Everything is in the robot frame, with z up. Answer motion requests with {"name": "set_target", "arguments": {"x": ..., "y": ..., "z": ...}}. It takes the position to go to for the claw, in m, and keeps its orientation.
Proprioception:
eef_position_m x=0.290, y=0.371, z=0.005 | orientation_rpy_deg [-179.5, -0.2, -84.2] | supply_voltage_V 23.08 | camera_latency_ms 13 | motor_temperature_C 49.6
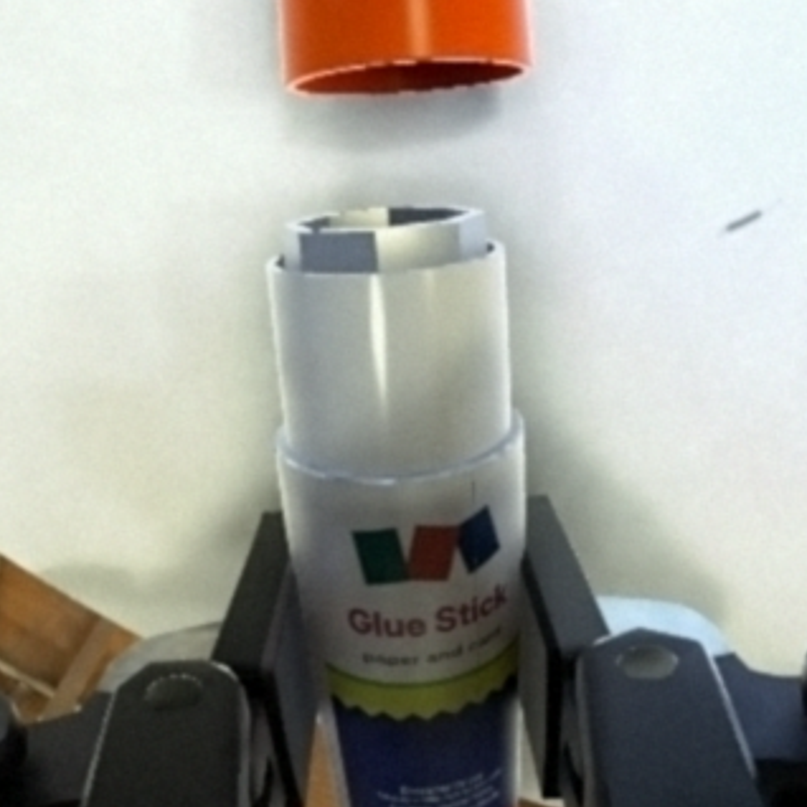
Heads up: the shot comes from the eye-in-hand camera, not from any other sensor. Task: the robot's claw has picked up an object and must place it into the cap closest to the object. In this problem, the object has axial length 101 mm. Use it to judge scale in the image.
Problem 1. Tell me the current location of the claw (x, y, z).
x=0.290, y=0.371, z=0.005

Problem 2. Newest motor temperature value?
49.6 C

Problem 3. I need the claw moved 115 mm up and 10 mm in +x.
{"name": "set_target", "arguments": {"x": 0.300, "y": 0.371, "z": 0.120}}
